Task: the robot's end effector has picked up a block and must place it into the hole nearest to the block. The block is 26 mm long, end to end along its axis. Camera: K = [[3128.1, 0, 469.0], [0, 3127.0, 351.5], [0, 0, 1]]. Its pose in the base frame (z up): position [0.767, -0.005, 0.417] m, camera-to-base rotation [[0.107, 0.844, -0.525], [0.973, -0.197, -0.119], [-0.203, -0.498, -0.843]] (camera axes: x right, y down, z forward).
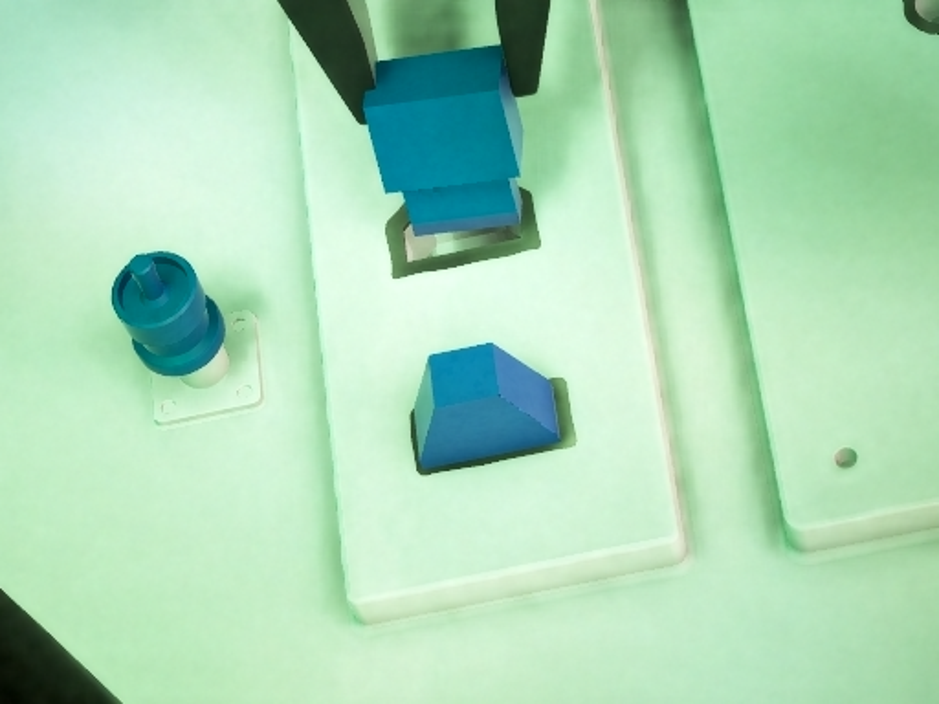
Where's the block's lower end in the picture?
(468, 215)
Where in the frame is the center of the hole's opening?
(461, 223)
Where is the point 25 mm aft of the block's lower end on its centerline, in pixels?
(435, 83)
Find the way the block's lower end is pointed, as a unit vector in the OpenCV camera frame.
[0.20, 0.77, 0.61]
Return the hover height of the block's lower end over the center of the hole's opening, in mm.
2 mm
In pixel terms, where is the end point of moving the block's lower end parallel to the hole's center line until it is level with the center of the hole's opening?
(471, 223)
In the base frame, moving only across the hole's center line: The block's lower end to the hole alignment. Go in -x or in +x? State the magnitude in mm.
0 mm
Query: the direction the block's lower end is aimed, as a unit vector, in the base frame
[0.35, -0.03, -0.94]
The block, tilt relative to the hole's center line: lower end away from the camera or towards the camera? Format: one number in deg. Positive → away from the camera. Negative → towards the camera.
-20
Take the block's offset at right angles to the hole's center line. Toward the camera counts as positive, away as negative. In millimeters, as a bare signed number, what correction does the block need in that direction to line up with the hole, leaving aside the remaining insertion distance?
-1
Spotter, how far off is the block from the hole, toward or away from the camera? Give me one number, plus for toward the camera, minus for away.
+1 mm
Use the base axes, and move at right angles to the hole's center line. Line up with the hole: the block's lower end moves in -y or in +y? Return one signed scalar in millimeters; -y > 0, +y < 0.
2
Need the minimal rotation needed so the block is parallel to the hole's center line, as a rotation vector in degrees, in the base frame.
[2, 21, 0]
